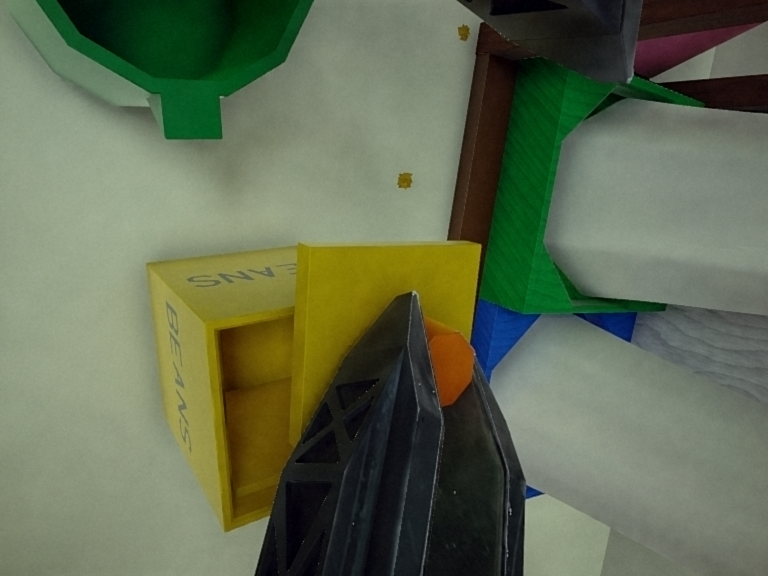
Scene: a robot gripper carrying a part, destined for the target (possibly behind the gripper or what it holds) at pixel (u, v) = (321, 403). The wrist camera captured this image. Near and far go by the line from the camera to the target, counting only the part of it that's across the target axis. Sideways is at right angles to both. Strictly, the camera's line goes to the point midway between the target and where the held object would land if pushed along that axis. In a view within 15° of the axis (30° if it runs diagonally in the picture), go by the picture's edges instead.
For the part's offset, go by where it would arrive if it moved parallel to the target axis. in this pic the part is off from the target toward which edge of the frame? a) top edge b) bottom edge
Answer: a

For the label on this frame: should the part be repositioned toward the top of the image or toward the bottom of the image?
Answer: Bottom

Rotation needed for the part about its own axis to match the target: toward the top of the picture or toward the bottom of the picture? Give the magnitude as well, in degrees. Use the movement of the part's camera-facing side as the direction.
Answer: 5 degrees down

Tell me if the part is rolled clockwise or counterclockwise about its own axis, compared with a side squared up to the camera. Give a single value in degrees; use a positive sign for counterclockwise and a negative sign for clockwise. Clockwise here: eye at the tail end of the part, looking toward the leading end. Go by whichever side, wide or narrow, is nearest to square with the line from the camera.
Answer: 30

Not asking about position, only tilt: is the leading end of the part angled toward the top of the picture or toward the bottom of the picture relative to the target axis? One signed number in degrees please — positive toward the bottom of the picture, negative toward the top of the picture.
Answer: 0

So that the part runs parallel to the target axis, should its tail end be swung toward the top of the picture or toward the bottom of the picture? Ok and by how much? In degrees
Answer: 0 degrees

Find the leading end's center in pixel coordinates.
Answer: [378, 333]

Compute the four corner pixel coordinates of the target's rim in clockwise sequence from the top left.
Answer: [215, 330], [403, 295], [402, 459], [232, 523]

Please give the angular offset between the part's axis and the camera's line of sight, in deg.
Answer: 37

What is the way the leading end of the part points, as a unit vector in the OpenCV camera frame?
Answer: [-0.53, -0.23, 0.82]

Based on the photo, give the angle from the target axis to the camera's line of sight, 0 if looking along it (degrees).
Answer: 37

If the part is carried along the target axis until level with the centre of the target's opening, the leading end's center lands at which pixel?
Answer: [368, 328]
